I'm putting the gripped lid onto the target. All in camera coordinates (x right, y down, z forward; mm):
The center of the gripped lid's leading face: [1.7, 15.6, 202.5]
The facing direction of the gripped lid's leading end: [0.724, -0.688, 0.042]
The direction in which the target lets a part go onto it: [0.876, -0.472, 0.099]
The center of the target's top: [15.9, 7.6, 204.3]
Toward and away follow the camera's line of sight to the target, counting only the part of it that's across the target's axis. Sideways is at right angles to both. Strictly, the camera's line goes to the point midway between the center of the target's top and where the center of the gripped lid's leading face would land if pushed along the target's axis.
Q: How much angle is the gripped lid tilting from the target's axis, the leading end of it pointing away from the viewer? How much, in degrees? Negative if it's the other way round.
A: -4.3
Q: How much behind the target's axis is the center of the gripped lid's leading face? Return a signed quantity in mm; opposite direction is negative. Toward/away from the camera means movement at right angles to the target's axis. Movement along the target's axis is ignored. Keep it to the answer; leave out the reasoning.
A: -0.1
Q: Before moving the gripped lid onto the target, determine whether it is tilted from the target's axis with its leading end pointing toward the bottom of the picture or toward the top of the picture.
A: Up
